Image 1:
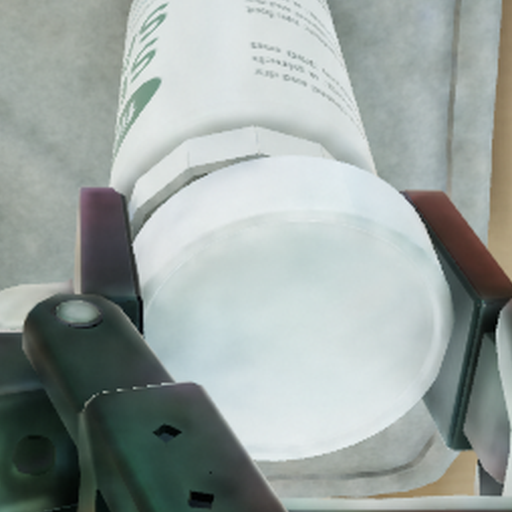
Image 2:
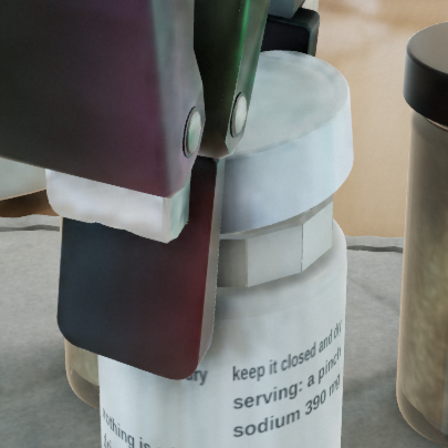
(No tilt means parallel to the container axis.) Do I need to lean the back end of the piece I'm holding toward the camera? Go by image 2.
No.

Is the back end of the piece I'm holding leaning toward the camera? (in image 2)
Yes.

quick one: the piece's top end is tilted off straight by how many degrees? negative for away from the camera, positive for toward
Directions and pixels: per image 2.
+2°

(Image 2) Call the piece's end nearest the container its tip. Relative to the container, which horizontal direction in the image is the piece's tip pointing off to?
Right

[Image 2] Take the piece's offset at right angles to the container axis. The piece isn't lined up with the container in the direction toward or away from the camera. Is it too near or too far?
Too near

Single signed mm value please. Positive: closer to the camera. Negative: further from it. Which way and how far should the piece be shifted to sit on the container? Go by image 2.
-4

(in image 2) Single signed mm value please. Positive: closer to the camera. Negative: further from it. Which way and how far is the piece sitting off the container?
4
